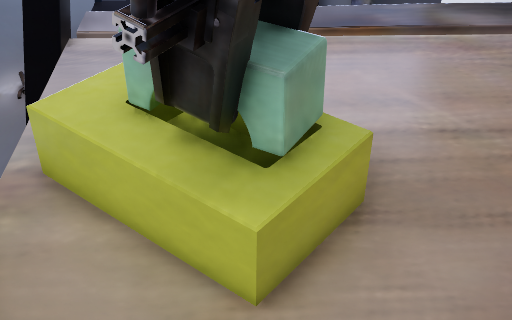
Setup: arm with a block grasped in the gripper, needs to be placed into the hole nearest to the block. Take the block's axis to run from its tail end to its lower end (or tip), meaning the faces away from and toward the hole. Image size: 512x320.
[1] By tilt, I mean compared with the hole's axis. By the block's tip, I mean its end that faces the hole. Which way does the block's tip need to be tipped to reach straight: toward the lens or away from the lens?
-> Toward the lens, by 2°.

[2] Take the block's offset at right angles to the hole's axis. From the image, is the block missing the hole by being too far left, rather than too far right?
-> No

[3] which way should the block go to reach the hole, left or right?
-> left

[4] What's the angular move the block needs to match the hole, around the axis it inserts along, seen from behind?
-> 8 degrees clockwise

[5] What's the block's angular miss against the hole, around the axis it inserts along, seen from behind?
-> 8 degrees counterclockwise

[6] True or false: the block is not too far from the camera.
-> True

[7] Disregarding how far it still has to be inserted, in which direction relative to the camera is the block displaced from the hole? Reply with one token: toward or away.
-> toward
